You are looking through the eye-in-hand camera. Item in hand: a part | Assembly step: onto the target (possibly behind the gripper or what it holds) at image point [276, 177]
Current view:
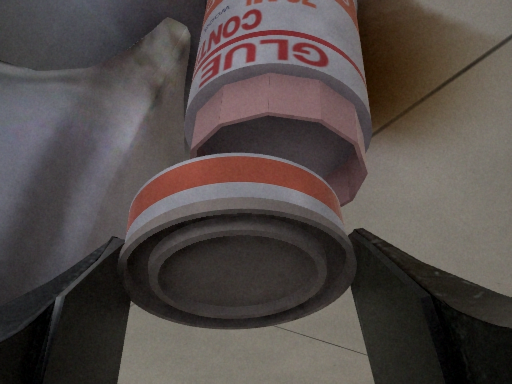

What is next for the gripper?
Tilt the part's rear end 6° to the left and 4° further from the camera, pivoting on its leading end. Move the part 12.3 mm to the right and 2.9 mm nearer to the camera. Then guide it straight on.
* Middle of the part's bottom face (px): [236, 225]
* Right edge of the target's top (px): [365, 181]
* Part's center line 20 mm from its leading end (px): [239, 280]
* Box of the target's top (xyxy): [188, 113, 366, 224]
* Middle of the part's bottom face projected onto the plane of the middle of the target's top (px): [240, 180]
